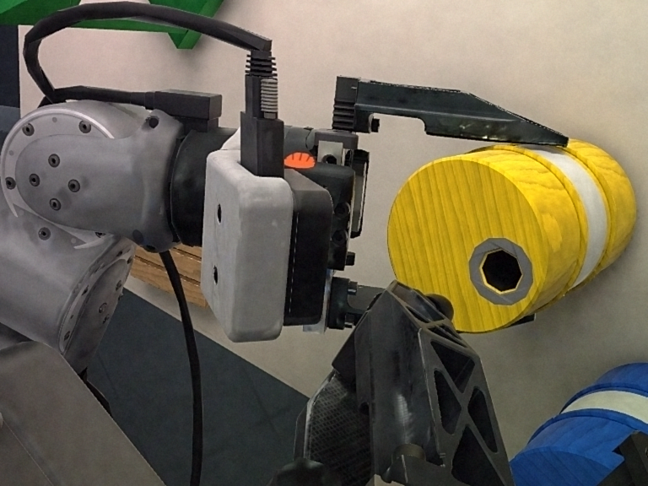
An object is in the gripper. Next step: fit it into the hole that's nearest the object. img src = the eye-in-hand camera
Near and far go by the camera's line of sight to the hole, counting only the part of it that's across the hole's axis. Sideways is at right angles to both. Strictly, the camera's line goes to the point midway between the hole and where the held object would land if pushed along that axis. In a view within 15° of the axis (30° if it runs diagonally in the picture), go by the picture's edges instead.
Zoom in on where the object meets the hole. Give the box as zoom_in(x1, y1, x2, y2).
zoom_in(400, 240, 550, 390)
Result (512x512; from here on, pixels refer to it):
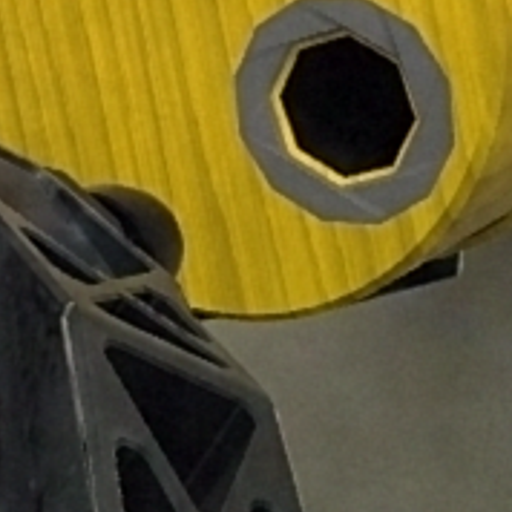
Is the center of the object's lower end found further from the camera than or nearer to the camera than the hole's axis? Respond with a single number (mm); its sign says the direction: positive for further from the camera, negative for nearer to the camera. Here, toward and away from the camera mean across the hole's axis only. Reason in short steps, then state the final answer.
Leading end at (135, 241), hole at (341, 109)
Gap along the axis ≈ 29.8 mm
Pushed straight in, it lands at (298, 161)
Its miss has a component of 62.4 px further from the camera
Scale that way ≈ 9.27 px/mm
Offset = 62.4 / 9.27 = 6.7 mm
=> 6.7
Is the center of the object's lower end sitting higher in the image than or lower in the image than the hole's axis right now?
Lower
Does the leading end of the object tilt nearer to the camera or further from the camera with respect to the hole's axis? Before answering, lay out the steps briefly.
If it were straight, the object would be seen about 35° from end-on
It's seen about 31° from end-on
Its tail end leans 35 - 31 = 4° nearer to the camera, so its leading end points further from the camera
=> Further
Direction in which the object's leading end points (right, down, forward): [0.60, -0.15, 0.78]
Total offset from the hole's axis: 7.2 mm
